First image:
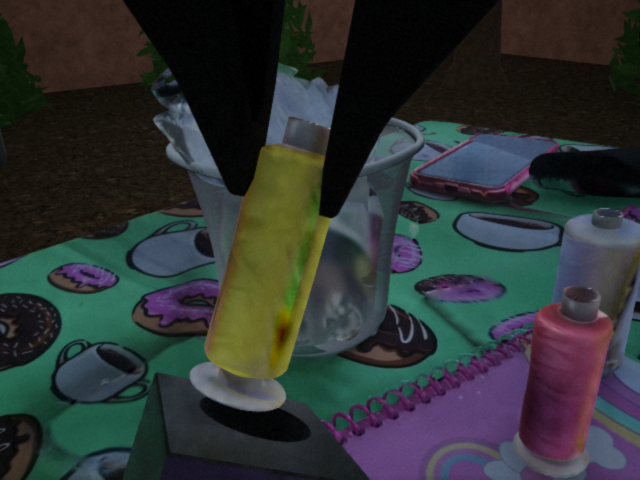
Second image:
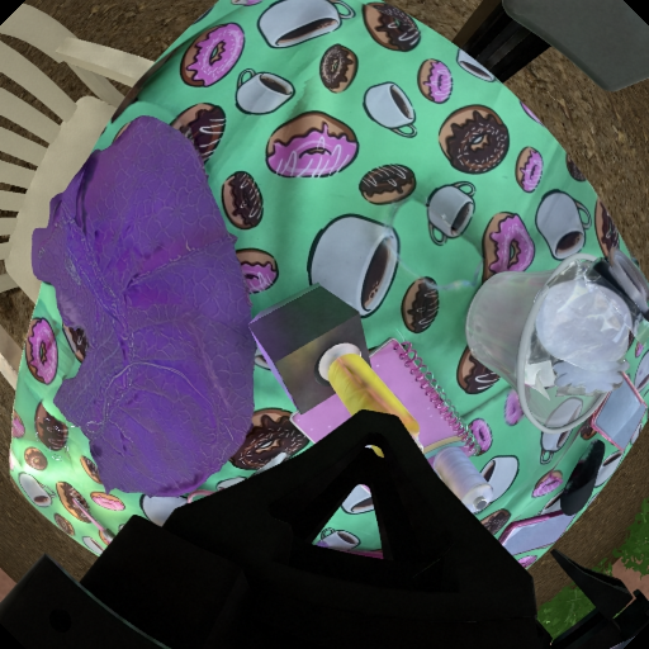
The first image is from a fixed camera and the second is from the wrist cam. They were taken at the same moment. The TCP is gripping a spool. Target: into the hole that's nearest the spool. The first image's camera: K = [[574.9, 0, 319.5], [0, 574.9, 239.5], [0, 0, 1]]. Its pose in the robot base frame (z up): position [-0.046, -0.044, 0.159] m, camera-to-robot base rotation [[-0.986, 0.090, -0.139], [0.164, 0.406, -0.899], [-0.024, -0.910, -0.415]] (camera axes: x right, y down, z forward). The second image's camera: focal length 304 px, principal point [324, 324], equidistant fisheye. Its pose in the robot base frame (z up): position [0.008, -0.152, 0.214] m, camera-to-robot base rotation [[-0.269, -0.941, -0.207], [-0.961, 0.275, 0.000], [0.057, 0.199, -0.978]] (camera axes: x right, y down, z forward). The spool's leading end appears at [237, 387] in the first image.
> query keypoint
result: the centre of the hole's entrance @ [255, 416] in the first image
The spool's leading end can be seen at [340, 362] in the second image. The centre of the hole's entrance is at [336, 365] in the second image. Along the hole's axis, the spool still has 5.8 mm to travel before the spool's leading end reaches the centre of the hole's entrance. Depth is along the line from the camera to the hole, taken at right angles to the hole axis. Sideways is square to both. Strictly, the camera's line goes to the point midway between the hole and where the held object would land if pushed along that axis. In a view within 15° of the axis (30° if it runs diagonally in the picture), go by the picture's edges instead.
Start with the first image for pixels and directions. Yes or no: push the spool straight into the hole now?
No. Tilt the spool's rear end 8° farther from the camera, pivoting on its leading end. Move the spool 6.1 mm right and 1.7 mm farther from the camera. Then push it straight in.

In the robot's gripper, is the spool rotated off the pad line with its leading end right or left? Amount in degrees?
3° left
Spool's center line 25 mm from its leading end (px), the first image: [266, 286]
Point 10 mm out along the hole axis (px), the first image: [268, 376]
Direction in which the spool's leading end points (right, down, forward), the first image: [-0.28, 0.95, 0.13]
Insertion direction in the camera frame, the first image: [-0.29, 0.96, -0.02]
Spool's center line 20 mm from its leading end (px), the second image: [357, 386]
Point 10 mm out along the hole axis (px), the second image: [346, 375]
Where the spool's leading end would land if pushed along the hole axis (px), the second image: [333, 356]
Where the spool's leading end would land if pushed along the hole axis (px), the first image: [230, 411]

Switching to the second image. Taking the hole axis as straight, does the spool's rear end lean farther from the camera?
No

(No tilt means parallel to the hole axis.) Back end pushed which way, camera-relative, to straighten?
Away from the camera.

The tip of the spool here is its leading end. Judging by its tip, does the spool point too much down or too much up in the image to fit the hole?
up
